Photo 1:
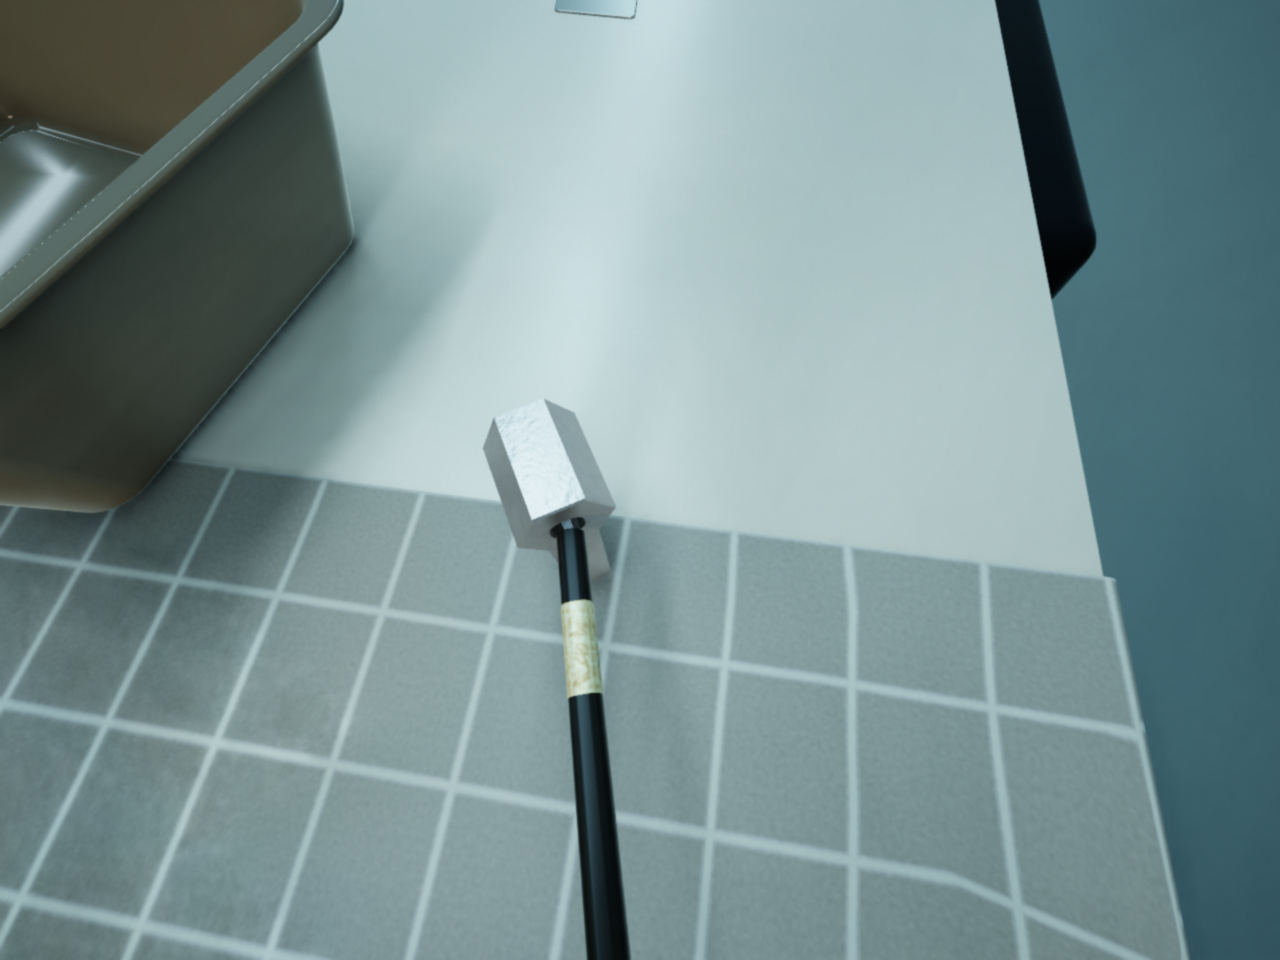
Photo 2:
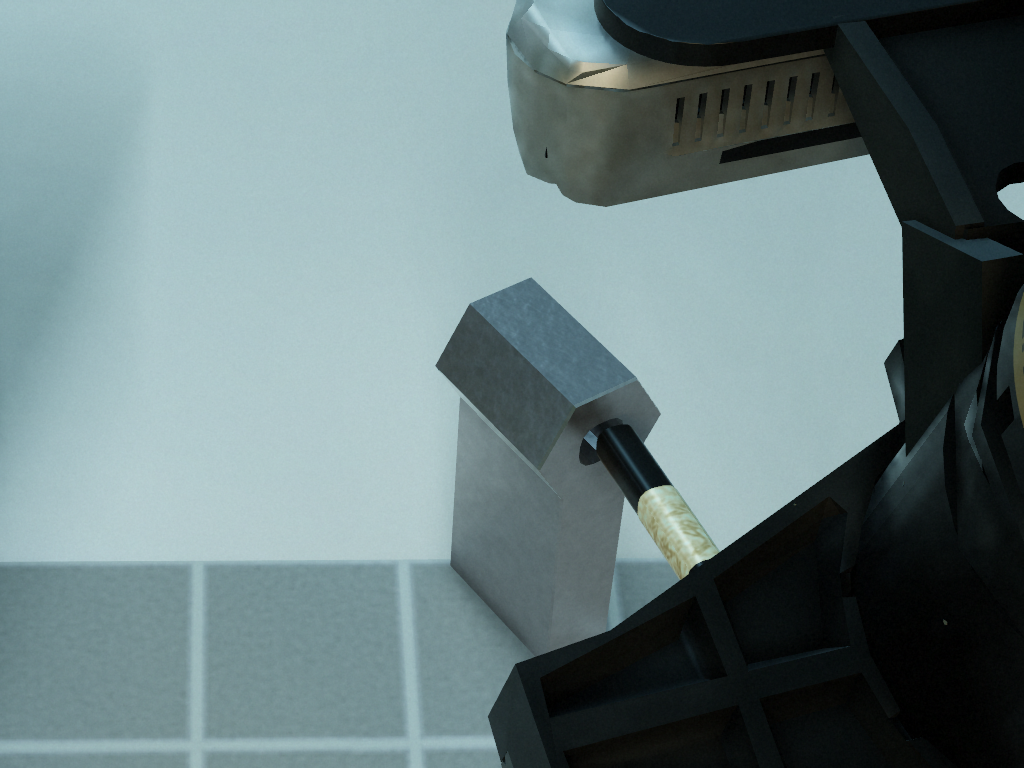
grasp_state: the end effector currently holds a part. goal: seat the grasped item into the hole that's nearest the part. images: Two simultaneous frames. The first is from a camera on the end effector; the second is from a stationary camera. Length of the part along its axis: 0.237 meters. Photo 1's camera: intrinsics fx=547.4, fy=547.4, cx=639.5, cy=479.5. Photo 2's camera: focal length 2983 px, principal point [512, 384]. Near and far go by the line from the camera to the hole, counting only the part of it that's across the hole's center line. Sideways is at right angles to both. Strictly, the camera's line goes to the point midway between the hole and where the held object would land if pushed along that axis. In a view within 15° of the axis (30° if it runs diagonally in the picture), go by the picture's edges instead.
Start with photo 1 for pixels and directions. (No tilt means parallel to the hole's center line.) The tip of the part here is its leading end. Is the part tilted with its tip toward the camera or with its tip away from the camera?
It's tilted 7° with its tip away from the camera.

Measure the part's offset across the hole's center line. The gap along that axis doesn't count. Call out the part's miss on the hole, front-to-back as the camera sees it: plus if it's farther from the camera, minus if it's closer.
-3 mm

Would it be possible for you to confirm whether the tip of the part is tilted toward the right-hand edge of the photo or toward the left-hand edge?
It is tilted toward the right-hand edge.

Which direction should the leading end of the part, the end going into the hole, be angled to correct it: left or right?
left

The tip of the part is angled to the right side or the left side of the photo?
It is angled to the right side.
